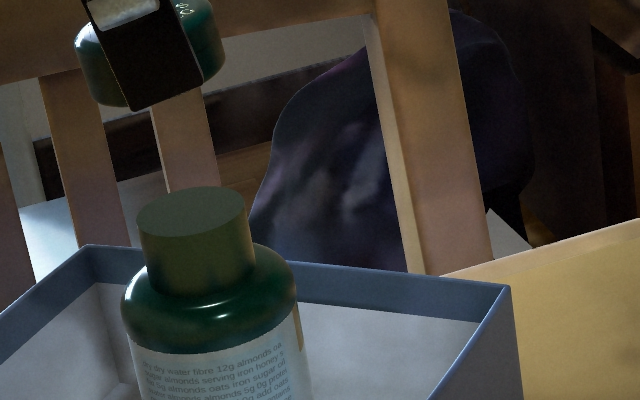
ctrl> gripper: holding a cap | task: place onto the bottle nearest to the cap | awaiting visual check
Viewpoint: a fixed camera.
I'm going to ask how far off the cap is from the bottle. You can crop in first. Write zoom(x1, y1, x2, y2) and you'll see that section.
zoom(0, 0, 340, 340)
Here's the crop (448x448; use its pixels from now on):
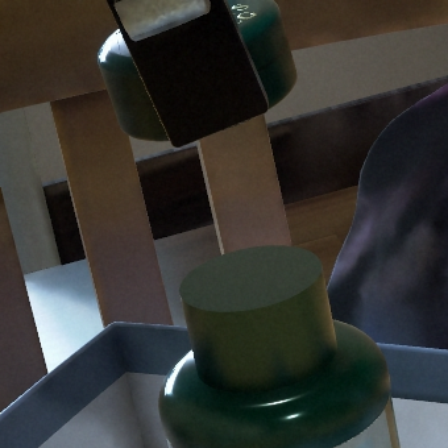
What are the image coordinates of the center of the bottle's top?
(250, 277)
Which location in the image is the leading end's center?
(209, 101)
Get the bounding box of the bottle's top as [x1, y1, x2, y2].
[178, 245, 321, 312]
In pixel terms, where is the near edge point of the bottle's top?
(257, 308)
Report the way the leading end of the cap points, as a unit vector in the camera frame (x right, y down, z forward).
[0.24, 0.88, 0.42]
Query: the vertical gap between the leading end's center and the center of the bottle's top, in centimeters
3.47 cm
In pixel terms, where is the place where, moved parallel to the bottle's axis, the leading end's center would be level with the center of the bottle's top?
(239, 246)
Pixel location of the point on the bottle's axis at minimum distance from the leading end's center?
(220, 129)
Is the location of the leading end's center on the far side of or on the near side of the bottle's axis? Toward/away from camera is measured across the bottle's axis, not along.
far side
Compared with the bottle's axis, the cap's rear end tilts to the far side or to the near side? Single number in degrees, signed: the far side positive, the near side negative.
1.0
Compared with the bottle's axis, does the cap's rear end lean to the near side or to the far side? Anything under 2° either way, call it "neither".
neither
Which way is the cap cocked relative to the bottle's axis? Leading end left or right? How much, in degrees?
right, 5.2°
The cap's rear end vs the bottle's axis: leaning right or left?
left
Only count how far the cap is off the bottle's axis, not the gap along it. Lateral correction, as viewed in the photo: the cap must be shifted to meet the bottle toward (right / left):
Right
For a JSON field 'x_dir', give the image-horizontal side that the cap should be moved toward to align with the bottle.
right
